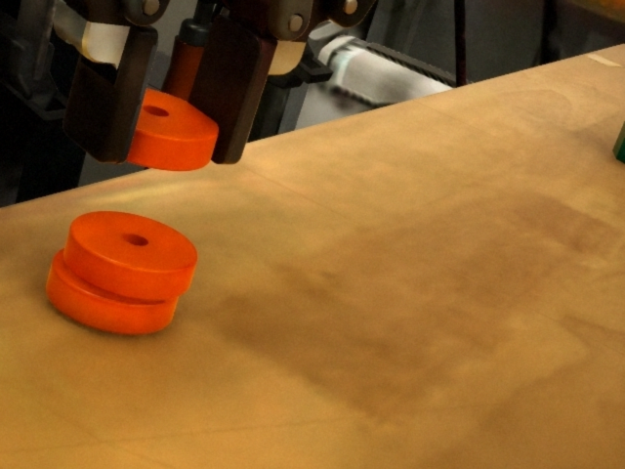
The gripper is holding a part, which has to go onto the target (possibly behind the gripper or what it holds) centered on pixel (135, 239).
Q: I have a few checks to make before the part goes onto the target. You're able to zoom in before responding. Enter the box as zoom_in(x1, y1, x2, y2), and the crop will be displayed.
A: zoom_in(20, 40, 330, 350)
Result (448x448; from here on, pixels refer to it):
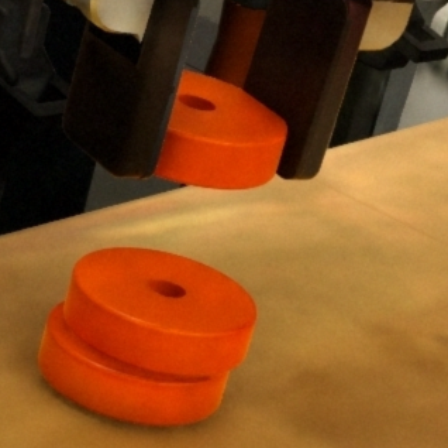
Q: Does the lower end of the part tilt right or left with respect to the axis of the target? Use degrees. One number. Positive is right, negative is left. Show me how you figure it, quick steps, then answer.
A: Lower end at (181, 150)
10 mm back along its center line: (194, 102)
If it were straight, that would be at (194, 102)
The difference has a component of 0.2 px right
At about 5.35 px/mm, that's 0.2 / 5.35 = 0.0 mm
Its rear end leans asin(0.0 / 10) = 0° that way
Final answer: 0
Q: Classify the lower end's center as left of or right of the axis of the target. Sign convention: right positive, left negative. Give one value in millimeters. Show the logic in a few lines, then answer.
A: Lower end at (181, 150), target at (167, 287)
Gap along the axis ≈ 27.6 mm
Pushed straight on, it lands at (146, 279)
Its miss has a component of 22.2 px left
Scale that way ≈ 5.15 px/mm
Offset = 22.2 / 5.15 = 4.3 mm
Final answer: -4.3
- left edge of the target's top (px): (74, 263)
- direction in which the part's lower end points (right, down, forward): [-0.30, 0.88, 0.37]
